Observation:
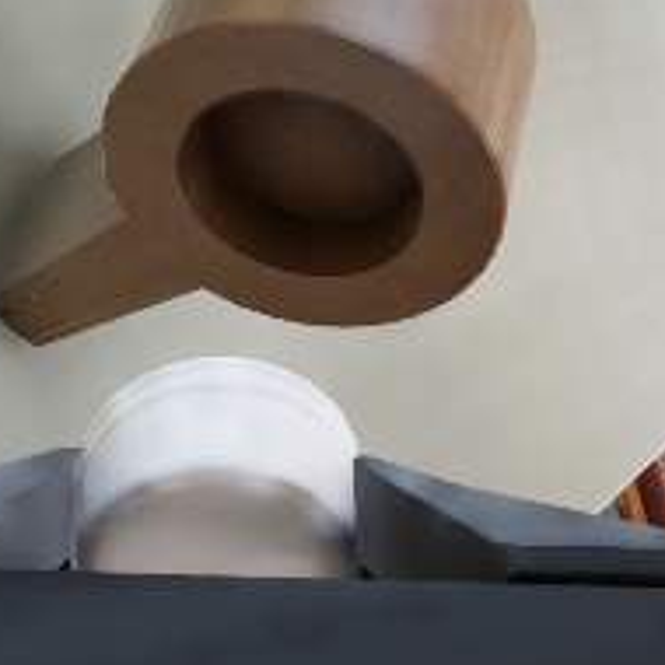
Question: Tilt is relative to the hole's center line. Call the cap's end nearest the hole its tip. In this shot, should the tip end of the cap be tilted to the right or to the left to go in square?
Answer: It should be tilted to the right.

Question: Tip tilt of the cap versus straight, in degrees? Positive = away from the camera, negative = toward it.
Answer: +16.9°

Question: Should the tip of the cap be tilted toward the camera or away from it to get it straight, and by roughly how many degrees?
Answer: Toward the camera, 16.9°

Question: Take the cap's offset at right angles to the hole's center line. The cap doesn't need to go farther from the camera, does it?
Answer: No, it doesn't.

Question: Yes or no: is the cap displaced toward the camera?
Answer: No

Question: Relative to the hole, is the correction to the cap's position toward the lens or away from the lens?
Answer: Toward the lens
